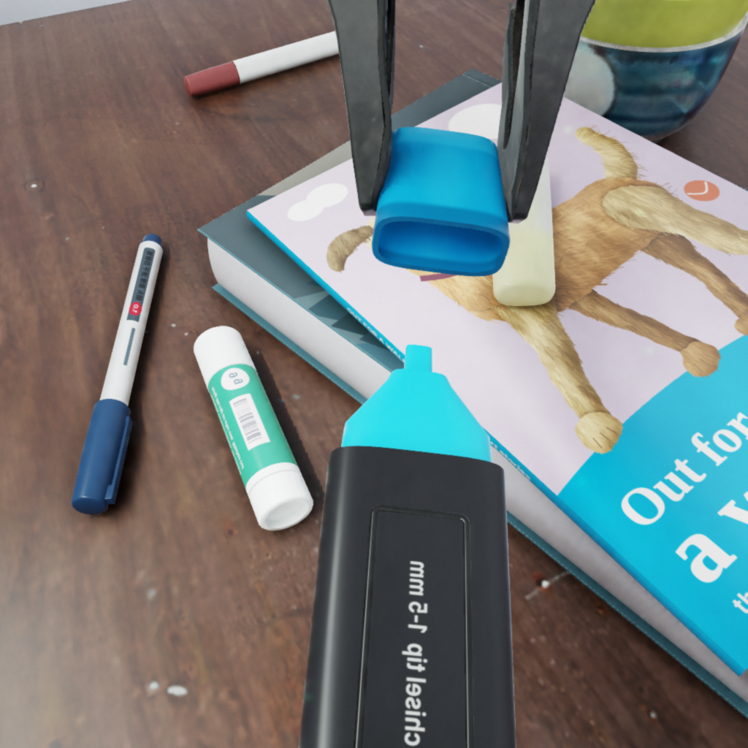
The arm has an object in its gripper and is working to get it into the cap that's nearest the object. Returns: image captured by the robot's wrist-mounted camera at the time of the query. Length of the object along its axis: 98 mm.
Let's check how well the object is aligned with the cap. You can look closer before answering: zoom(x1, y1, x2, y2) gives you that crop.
zoom(230, 120, 660, 550)
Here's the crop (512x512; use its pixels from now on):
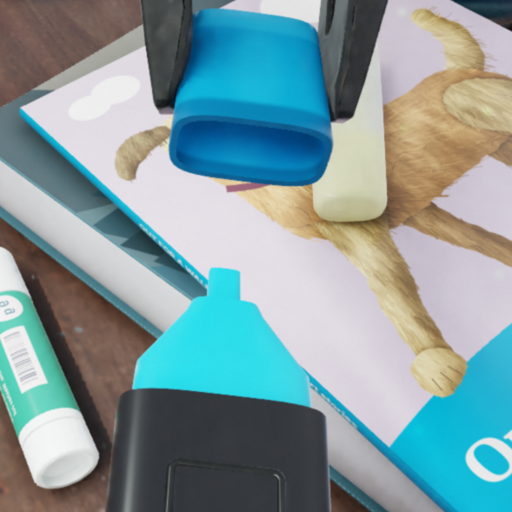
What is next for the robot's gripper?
Tilt the object's tail end 2° to the near side, pivoting on its leading end. Move the object 3 mm right. Then guide it straight in.
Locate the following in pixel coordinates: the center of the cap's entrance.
[249, 151]
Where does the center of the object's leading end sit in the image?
[224, 268]
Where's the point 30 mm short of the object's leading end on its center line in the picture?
[218, 452]
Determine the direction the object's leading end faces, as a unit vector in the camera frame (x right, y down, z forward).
[0.06, -0.80, 0.59]
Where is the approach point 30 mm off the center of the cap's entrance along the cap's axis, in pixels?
[247, 290]
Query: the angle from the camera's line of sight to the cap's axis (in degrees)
41°
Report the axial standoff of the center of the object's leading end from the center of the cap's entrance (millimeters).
25 mm
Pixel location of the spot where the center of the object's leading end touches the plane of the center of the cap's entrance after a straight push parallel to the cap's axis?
[229, 153]
